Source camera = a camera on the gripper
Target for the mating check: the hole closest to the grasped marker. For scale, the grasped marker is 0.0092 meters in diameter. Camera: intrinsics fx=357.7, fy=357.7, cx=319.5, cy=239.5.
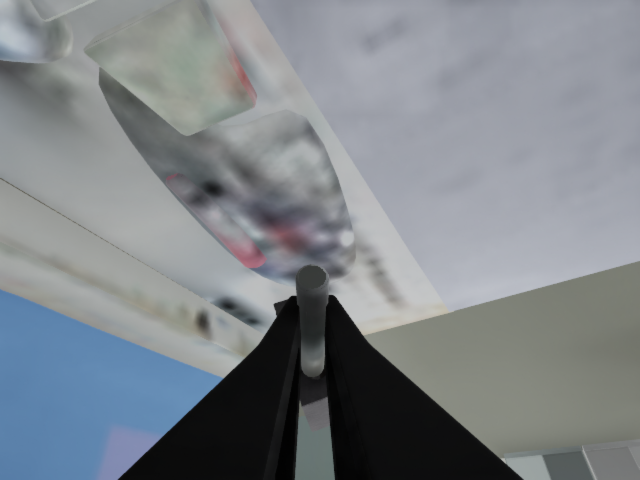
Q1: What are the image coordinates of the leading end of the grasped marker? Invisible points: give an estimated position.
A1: (312, 366)
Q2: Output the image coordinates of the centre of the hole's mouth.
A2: (316, 366)
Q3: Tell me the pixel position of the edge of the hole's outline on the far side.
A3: (313, 354)
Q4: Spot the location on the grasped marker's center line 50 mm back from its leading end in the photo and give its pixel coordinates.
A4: (312, 305)
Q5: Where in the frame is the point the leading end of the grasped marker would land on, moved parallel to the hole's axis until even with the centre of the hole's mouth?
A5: (312, 367)
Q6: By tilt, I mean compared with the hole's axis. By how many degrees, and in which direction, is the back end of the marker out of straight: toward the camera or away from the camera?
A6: 2°, toward the camera
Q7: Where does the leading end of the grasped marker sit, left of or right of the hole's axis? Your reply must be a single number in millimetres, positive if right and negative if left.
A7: -1.5
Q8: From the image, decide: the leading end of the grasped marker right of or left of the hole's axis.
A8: Left
